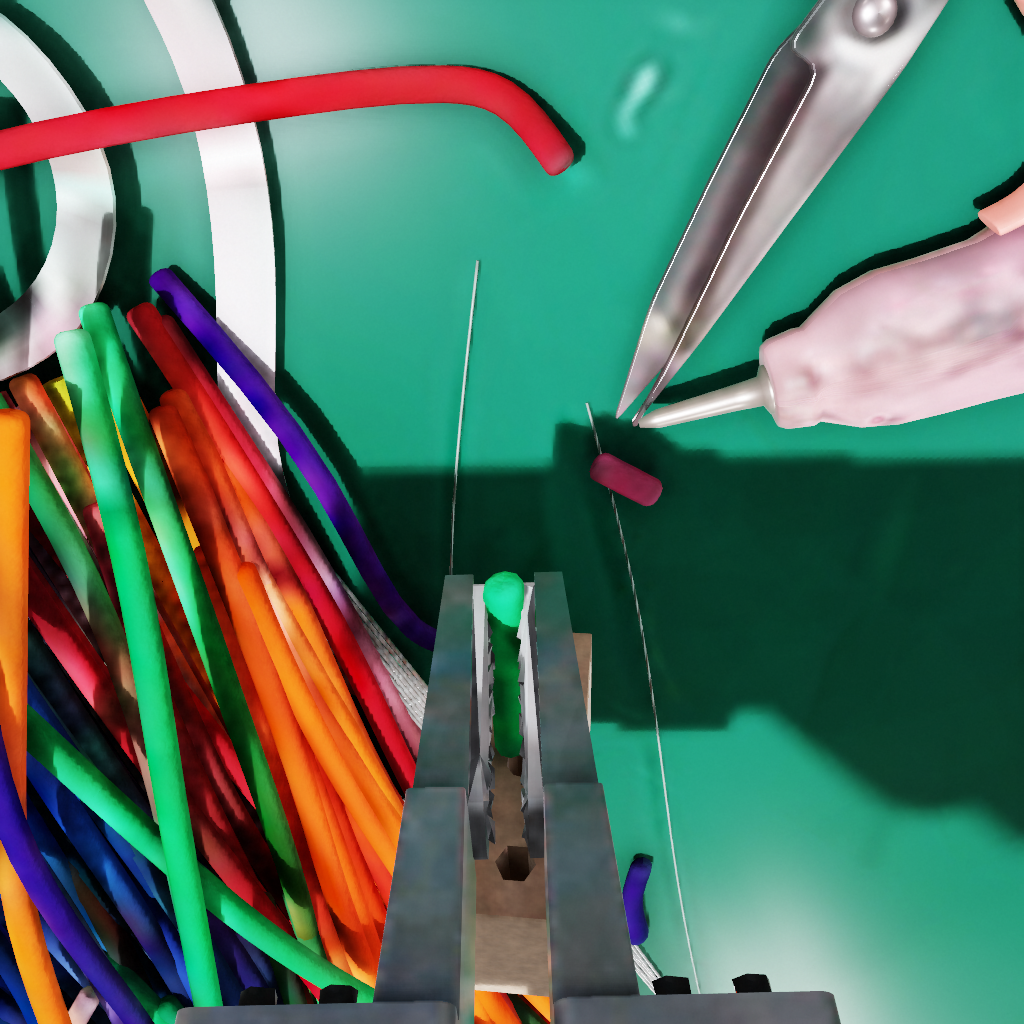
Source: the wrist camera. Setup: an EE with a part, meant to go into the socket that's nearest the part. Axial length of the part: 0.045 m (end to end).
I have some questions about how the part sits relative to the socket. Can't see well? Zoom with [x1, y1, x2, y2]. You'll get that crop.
[400, 620, 610, 830]
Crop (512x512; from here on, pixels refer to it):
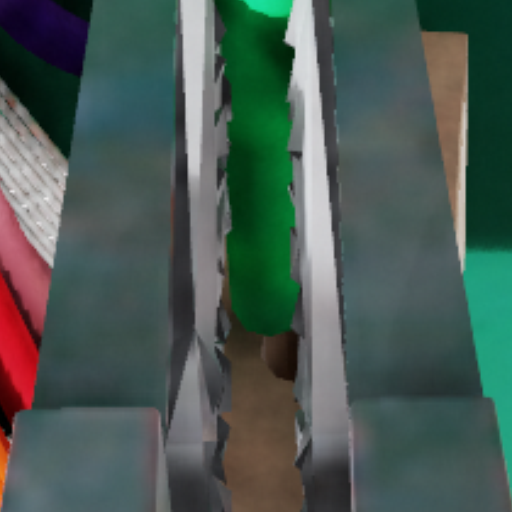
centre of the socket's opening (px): [308, 341]
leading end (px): [274, 308]
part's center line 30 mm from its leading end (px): [260, 58]
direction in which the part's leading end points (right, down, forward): [0.03, 0.73, 0.68]
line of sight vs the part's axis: 33 deg
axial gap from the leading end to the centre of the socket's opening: 1.1 mm
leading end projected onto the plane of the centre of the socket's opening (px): [274, 317]
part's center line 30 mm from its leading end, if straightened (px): [252, 56]
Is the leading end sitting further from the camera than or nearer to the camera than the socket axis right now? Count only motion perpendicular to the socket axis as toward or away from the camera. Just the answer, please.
further
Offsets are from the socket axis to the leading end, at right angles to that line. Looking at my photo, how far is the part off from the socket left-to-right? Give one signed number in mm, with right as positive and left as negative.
-2.4 mm
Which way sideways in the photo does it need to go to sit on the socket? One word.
right
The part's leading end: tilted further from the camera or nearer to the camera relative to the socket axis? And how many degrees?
0 deg
